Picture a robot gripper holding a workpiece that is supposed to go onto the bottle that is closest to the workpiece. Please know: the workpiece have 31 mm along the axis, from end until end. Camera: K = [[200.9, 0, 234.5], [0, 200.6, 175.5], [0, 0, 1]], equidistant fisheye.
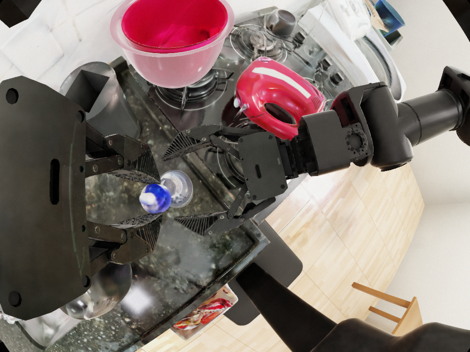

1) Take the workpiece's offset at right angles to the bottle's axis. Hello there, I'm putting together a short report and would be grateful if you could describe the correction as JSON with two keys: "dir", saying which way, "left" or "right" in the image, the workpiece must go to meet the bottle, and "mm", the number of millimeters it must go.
{"dir": "right", "mm": 5.0}

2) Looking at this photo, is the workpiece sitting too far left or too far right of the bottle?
It's sitting too far left.

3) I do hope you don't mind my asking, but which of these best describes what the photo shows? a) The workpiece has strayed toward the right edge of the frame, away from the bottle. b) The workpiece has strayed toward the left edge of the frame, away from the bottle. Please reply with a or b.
b

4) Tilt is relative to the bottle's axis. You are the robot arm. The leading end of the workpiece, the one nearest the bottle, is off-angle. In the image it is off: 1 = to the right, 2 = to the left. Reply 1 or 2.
1

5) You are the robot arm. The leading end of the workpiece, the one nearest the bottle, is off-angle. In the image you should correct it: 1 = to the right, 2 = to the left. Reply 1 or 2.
2

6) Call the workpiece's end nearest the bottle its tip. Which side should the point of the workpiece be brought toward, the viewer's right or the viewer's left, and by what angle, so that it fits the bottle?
The viewer's left, 21.5°

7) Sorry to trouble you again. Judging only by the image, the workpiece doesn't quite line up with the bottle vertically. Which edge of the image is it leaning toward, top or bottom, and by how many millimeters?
Bottom, 12.4 mm
